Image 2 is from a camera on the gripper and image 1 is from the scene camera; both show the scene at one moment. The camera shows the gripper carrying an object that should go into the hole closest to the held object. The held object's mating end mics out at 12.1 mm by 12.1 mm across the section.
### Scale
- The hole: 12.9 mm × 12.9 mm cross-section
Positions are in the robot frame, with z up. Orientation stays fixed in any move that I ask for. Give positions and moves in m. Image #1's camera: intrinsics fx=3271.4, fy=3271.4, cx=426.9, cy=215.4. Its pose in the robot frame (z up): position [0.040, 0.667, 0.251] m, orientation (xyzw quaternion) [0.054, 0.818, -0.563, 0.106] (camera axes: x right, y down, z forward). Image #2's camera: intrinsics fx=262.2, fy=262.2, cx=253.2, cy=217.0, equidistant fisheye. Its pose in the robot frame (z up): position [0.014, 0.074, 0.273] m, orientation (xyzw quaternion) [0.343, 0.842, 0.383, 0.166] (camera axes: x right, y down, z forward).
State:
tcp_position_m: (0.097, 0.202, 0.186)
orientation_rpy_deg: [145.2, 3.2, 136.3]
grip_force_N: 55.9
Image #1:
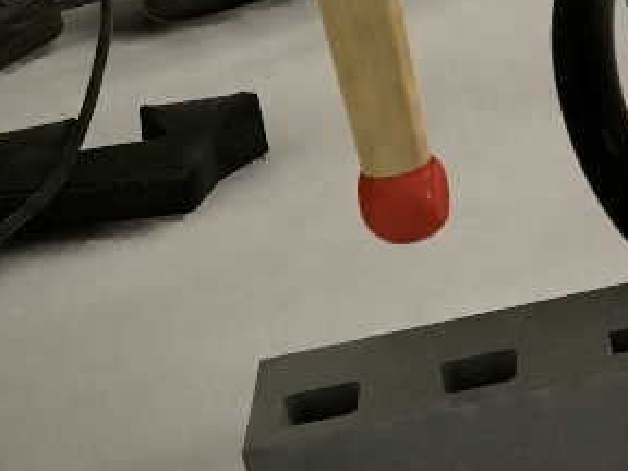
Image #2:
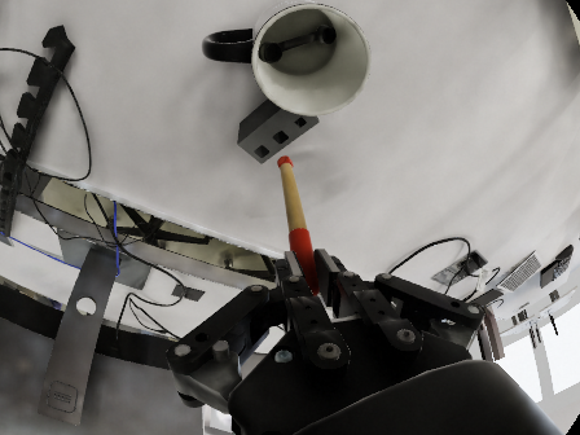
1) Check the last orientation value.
[145.2, 3.2, 136.3]

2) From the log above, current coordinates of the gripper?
(0.097, 0.202, 0.186)

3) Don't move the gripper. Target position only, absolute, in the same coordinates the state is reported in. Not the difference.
(0.097, 0.202, 0.186)
